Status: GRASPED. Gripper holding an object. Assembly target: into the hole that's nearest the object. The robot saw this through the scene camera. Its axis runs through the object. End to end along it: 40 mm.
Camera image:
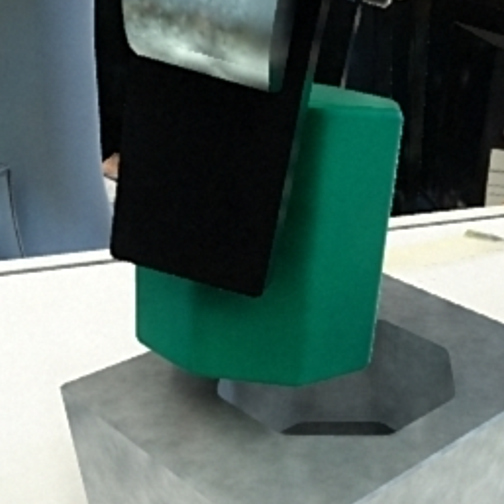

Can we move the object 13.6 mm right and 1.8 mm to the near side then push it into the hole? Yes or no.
No. Swing the object's top 7° left and 7° to the near side, pivoting on its leading end. Then make that move, and slide it straight in.
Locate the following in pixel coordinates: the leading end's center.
(257, 340)
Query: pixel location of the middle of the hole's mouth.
(337, 370)
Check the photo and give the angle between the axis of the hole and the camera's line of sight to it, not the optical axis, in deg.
60
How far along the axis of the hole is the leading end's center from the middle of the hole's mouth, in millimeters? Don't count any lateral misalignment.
5.3 mm
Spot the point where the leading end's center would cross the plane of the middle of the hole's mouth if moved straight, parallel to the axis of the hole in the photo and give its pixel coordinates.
(259, 367)
